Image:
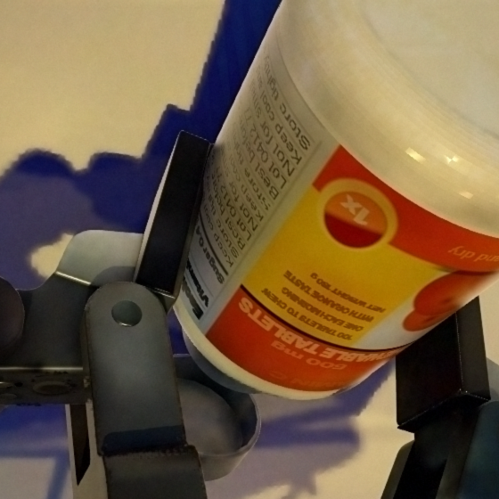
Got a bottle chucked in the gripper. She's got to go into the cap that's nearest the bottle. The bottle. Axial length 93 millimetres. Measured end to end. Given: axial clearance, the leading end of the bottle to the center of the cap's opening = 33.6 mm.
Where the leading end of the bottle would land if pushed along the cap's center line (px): [195, 410]
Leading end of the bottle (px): [244, 332]
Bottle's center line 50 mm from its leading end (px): [337, 219]
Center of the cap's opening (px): [202, 402]
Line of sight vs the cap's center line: 46°
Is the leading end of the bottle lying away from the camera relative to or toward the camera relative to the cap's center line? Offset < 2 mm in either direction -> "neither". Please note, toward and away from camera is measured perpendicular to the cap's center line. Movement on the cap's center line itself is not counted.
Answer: Toward
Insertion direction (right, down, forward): [-0.45, 0.73, 0.51]
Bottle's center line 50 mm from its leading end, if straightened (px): [342, 176]
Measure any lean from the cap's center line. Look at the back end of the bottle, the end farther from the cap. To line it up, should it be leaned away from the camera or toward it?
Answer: Away
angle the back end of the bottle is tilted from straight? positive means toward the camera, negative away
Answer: +19°
